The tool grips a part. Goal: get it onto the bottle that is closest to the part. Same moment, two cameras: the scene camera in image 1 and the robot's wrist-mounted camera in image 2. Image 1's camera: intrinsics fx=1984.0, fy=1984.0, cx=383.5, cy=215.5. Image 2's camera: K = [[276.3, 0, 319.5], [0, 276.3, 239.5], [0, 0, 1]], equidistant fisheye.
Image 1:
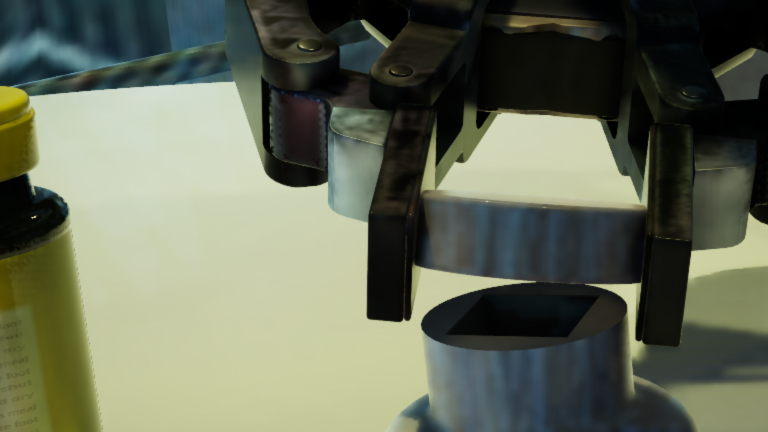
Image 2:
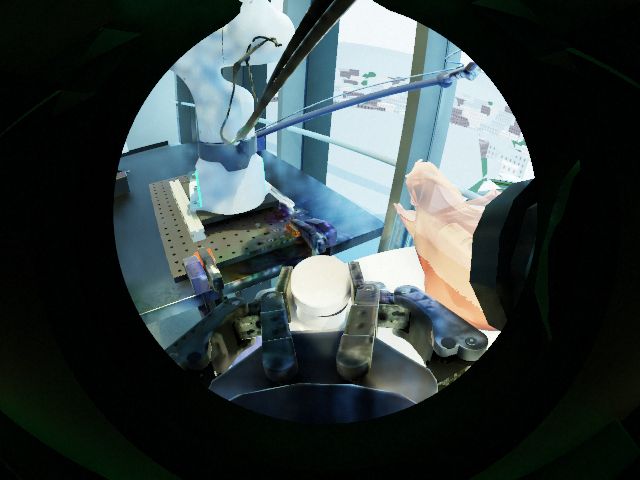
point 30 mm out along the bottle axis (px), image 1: (507, 142)
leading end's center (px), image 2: (321, 289)
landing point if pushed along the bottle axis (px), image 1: (533, 314)
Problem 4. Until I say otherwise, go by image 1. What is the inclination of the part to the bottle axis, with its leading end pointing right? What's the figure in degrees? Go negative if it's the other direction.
-9
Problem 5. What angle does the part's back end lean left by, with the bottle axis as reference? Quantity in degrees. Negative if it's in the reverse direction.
-9
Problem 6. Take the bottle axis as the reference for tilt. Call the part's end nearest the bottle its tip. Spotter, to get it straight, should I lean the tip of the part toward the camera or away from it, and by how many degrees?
Away from the camera, 13°
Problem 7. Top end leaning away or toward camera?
away
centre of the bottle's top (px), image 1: (523, 314)
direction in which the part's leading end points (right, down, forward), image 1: [-0.07, 1.00, 0.05]
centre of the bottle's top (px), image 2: (323, 297)
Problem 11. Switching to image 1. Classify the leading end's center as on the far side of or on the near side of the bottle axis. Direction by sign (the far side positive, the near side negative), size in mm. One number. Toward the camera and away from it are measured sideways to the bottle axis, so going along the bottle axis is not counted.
0
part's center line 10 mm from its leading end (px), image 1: (533, 212)
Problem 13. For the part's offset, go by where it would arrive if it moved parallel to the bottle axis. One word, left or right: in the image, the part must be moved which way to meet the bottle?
left
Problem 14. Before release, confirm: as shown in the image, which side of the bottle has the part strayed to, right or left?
Right
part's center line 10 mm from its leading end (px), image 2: (320, 281)
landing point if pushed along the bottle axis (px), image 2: (320, 297)
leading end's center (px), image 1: (529, 271)
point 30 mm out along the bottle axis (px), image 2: (327, 263)
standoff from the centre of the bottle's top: 8 mm
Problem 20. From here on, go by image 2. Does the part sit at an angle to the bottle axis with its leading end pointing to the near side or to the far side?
far side
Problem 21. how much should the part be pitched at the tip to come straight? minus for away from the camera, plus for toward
+15°
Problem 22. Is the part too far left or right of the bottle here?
left
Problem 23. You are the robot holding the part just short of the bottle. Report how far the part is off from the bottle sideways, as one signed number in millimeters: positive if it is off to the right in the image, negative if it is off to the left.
-2 mm
